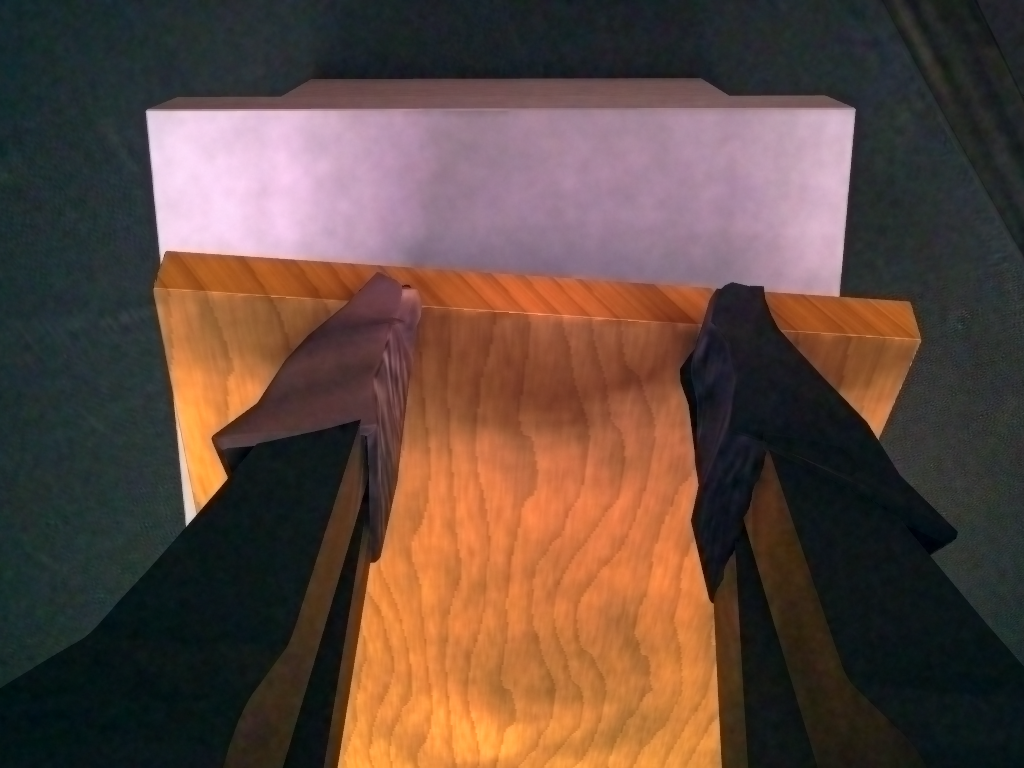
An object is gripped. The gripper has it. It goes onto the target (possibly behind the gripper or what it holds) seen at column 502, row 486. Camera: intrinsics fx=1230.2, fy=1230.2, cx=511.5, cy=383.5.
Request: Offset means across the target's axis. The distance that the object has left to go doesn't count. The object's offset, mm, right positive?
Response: 1 mm

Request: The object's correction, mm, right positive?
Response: -1 mm

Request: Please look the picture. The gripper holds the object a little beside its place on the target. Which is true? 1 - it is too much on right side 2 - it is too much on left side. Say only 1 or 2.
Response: 1

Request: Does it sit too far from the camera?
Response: Yes.

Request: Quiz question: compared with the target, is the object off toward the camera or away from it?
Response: Away from it

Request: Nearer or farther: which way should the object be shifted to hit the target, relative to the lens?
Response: Nearer

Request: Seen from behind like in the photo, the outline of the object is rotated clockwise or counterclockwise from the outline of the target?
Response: clockwise

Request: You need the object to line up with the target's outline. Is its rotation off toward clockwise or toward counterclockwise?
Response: It's off toward clockwise.

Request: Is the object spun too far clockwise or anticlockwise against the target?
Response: clockwise

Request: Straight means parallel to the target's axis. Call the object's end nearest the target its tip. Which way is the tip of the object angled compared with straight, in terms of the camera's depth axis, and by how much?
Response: Toward the camera, 28°

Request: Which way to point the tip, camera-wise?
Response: Away from the camera.
